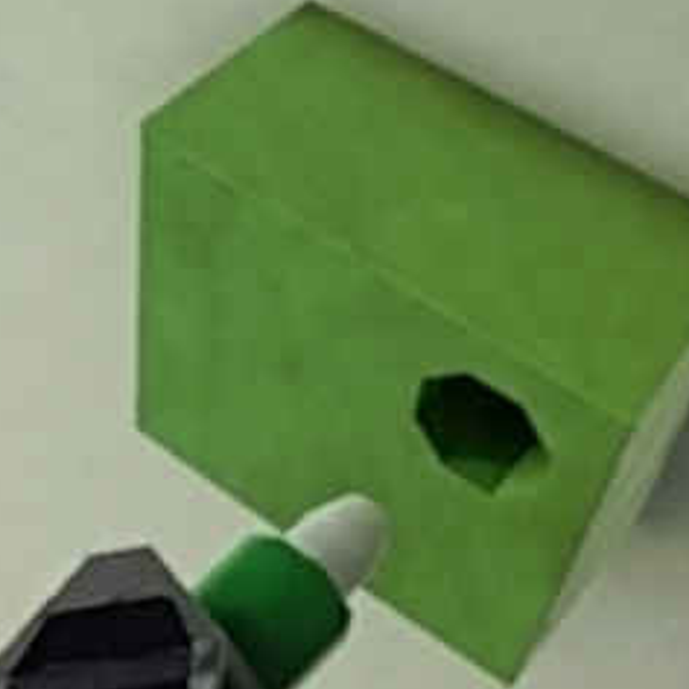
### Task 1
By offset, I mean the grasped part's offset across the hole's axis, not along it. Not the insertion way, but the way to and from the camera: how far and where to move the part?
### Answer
2.9 mm closer to the camera
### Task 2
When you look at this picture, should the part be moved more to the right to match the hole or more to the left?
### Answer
right
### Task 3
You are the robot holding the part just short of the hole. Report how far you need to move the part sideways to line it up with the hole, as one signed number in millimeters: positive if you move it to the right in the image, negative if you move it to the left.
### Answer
+2.5 mm
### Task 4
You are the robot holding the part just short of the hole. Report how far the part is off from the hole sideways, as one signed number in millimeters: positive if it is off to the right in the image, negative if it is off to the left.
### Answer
-2.5 mm
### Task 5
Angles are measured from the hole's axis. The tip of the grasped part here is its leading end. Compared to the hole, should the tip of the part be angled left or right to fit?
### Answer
Left.
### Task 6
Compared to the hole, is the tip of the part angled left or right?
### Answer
Right.
